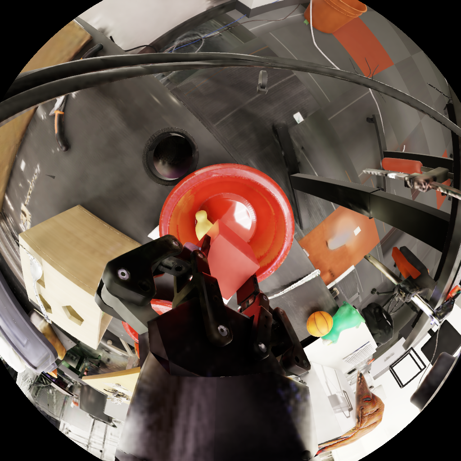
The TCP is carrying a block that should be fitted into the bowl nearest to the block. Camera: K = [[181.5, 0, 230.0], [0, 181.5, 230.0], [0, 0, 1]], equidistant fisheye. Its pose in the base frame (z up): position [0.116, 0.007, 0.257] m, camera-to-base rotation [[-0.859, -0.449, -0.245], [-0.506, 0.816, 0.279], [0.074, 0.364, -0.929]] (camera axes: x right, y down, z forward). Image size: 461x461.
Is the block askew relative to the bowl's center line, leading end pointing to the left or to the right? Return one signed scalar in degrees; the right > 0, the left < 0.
0.2
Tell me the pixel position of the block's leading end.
[221, 248]
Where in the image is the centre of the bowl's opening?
[227, 237]
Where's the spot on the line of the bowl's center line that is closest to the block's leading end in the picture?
[229, 247]
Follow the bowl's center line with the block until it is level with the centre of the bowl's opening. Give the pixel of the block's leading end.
[220, 238]
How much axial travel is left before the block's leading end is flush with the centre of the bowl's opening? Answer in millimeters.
Hard to tell from this far: roughly 21 to 44 mm. A closer look would help.
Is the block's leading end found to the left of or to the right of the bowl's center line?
Left
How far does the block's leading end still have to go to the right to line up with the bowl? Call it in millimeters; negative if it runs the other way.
9
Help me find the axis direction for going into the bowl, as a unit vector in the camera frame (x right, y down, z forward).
[-0.07, -0.36, 0.93]
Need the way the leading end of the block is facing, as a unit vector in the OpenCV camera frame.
[-0.07, -0.32, 0.95]
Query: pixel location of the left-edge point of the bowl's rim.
[169, 243]
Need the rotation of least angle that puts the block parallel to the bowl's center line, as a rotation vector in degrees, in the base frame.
[-2, -2, 0]
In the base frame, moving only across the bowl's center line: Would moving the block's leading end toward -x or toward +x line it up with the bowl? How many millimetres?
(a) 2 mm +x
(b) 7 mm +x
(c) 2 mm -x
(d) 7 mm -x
d
